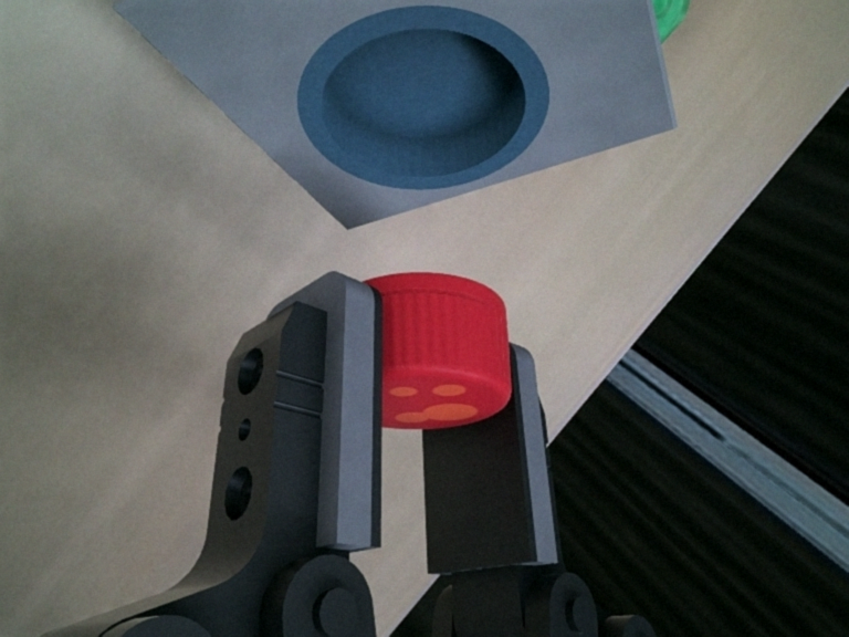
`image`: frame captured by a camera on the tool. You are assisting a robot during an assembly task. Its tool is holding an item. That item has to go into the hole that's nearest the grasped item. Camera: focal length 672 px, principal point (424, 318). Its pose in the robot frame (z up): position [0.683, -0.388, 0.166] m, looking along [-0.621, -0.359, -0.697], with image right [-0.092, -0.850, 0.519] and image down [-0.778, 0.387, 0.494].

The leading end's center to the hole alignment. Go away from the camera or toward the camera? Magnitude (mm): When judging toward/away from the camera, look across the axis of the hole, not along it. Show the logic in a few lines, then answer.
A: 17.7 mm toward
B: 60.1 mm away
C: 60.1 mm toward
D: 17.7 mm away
Leading end at (417, 314), hole at (423, 112)
Gap along the axis ≈ 27.3 mm
Pushed straight in, it lands at (413, 182)
Its miss has a component of 68.8 px away from the camera
Scale that way ≈ 3.89 px/mm
Offset = 68.8 / 3.89 = 17.7 mm
Final answer: A
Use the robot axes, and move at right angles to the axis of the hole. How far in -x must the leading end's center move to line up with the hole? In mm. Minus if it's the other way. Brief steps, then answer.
Move right ≈ 2.1 mm, along [-0.07, -0.86, 0.50]
Move away from the camera ≈ -17.7 mm, along [-0.90, -0.16, -0.40]
x: 2.1 × -0.07 + -17.7 × -0.9 = 15.8 mm
Final answer: -15.8
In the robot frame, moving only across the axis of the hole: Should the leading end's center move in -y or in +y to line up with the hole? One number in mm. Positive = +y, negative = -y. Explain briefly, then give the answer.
Move right ≈ 2.1 mm, along [-0.07, -0.86, 0.50]
Move away from the camera ≈ -17.7 mm, along [-0.90, -0.16, -0.40]
y: 2.1 × -0.86 + -17.7 × -0.16 = 1.0 mm
Final answer: 1.0
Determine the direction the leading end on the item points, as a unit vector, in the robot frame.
[0.44, -0.49, -0.76]
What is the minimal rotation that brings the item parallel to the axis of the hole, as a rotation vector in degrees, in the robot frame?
[0, 1, 0]
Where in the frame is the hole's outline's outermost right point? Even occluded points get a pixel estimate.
(525, 109)
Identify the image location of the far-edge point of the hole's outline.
(424, 177)
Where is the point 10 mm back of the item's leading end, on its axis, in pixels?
(418, 371)
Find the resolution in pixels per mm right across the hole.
6.2
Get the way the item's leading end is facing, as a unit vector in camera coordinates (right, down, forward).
[-0.02, -0.90, 0.43]
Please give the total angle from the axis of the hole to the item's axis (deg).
1°
